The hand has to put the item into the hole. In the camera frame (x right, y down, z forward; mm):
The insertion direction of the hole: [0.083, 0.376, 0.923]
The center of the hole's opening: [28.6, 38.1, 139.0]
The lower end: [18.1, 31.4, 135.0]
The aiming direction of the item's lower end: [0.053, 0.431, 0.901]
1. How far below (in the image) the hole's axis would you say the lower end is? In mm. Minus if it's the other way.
-5
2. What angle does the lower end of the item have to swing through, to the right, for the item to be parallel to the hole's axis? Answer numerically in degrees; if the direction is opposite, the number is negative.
+2
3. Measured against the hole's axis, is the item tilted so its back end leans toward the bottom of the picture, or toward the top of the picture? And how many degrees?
up, 3°
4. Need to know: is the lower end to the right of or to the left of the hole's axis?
left
